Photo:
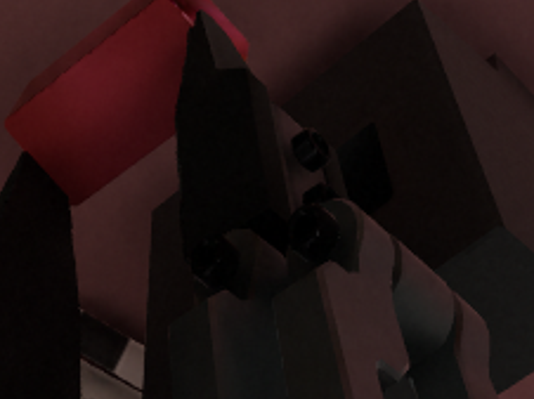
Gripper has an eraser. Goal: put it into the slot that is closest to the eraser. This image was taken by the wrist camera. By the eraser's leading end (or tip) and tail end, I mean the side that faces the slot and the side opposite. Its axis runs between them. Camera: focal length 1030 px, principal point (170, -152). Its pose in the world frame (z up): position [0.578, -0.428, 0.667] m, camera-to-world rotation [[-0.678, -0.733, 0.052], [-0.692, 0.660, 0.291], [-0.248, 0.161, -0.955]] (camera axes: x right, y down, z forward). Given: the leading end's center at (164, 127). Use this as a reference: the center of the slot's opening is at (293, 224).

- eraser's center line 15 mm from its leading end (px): (107, 65)
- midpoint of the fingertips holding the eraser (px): (126, 80)
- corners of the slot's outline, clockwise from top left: (208, 248), (374, 119), (394, 196), (210, 333)
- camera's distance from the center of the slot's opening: 20.7 cm
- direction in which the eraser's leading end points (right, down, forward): [0.66, 0.75, 0.07]
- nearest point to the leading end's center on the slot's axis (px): (161, 119)
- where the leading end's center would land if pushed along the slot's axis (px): (298, 234)
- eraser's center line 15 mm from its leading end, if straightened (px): (101, 77)

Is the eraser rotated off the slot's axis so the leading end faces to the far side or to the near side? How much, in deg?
9° to the near side

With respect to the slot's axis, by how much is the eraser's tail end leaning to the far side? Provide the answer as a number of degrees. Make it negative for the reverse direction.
+9

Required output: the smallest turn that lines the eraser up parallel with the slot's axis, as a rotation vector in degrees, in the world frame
[-1, -12, 3]

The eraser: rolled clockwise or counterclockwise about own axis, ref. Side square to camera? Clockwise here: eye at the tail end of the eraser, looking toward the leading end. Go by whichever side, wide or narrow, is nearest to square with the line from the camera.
clockwise

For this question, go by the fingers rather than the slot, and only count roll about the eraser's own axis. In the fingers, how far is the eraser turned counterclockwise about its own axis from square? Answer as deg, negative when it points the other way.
-1

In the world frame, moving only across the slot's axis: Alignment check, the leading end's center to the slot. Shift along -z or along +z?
-z

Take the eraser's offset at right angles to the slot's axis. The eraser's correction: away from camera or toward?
Away from the camera.

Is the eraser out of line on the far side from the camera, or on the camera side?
On the camera side, 3.0 mm.

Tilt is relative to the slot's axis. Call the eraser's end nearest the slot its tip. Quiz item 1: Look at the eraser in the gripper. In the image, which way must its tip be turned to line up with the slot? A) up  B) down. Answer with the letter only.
A

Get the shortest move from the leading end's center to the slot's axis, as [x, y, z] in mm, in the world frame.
[0.9, 0.8, -2.8]
